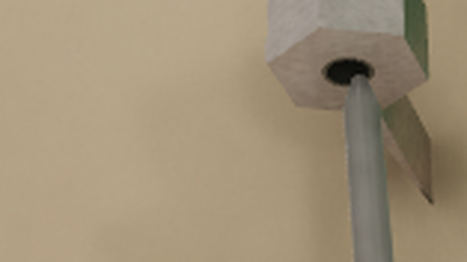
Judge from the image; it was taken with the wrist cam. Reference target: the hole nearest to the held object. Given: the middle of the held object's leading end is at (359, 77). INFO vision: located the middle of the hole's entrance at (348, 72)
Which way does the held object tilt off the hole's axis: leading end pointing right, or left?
left
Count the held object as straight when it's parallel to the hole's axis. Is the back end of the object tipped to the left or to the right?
right
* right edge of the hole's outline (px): (370, 72)
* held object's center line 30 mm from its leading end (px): (372, 242)
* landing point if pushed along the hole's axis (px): (358, 64)
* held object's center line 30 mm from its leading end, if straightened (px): (361, 243)
